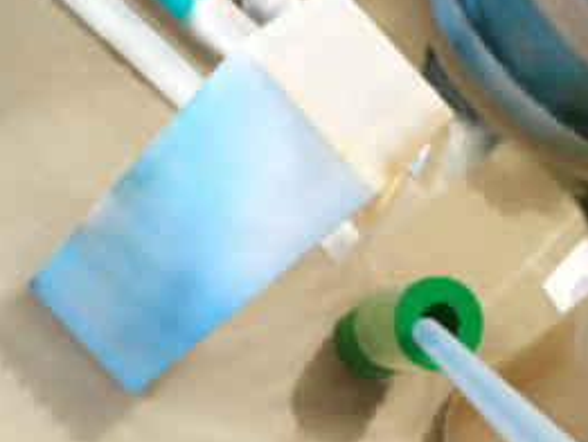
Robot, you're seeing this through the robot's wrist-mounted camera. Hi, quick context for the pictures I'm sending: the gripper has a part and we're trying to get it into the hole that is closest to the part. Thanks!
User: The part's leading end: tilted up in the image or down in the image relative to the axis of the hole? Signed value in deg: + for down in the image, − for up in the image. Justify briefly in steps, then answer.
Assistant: Leading end at (426, 332)
50 mm back along its center line: (459, 365)
If it were straight, that would be at (494, 328)
The difference has a component of 34.0 px down in the image
At about 4.46 px/mm, that's 34.0 / 4.46 = 7.6 mm
Its back end leans asin(7.6 / 50) = 9° that way, so its leading end points up in the image
=> -9
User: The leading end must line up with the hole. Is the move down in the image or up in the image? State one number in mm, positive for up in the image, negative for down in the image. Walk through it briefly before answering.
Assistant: Leading end at (426, 332), hole at (439, 323)
Gap along the axis ≈ 4.8 mm
Pushed straight in, it lands at (420, 332)
Its miss has a component of 7.9 px down in the image
Scale that way ≈ 3.64 px/mm
Offset = 7.9 / 3.64 = 2.2 mm
=> 2.2
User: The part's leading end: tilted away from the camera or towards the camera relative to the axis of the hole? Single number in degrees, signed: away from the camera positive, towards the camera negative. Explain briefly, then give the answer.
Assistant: Leading end at (426, 332)
50 mm back along its center line: (459, 365)
If it were straight, that would be at (494, 328)
The difference has a component of 34.9 px towards the camera
At about 4.12 px/mm, that's 34.9 / 4.12 = 8.5 mm
Its back end leans asin(8.5 / 50) = 10° that way, so its leading end points away from the camera
=> 10
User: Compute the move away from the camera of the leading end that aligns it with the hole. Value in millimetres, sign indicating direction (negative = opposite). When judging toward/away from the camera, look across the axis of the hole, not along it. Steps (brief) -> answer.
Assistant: Leading end at (426, 332), hole at (439, 323)
Gap along the axis ≈ 4.8 mm
Pushed straight in, it lands at (420, 332)
Its miss has a component of 19.5 px towards the camera
Scale that way ≈ 3.43 px/mm
Offset = 19.5 / 3.43 = 5.7 mm
=> 5.7
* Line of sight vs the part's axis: 12 deg
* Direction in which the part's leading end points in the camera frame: [-0.17, -0.02, 0.98]
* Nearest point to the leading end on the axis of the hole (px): (445, 323)
